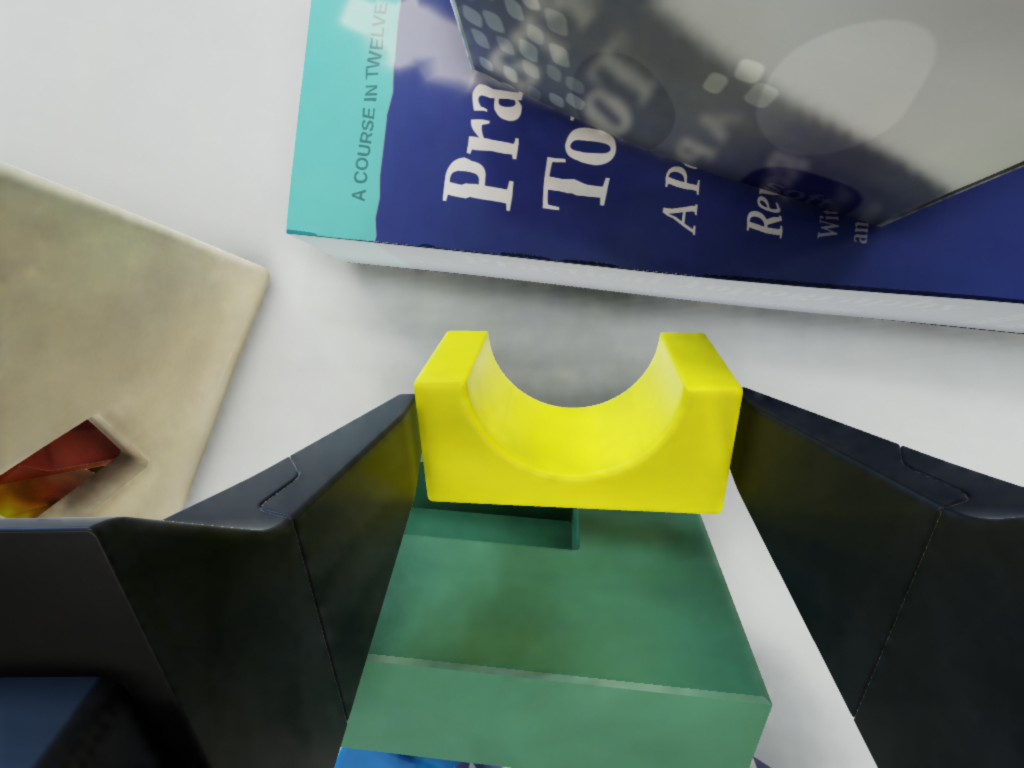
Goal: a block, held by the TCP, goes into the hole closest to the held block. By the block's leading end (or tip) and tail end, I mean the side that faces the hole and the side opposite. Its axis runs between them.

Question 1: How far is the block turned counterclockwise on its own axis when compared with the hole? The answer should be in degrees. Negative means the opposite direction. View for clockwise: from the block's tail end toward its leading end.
-1.0
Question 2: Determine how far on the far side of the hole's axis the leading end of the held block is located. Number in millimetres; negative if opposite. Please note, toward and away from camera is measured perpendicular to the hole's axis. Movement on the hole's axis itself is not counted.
-13.1
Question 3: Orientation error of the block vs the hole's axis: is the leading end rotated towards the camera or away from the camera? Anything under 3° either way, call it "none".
none
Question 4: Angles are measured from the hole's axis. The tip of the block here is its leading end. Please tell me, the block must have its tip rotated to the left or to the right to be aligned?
To the left.
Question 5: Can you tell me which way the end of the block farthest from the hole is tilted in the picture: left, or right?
Left
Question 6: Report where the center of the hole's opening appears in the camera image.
(462, 498)
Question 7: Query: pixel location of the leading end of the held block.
(570, 468)
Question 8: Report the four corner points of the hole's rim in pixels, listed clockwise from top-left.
(370, 457), (576, 474), (579, 550), (326, 527)
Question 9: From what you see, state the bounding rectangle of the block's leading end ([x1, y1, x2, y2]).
[426, 432, 722, 517]
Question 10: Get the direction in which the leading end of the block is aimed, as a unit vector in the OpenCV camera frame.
[0.03, 0.91, 0.42]
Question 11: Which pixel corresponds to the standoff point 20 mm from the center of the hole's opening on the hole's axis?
(462, 433)
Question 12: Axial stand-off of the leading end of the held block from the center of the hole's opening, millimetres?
19.6 mm
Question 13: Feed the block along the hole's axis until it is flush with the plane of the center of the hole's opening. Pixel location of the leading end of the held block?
(563, 536)
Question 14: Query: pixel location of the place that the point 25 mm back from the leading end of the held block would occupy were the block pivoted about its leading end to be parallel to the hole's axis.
(580, 368)
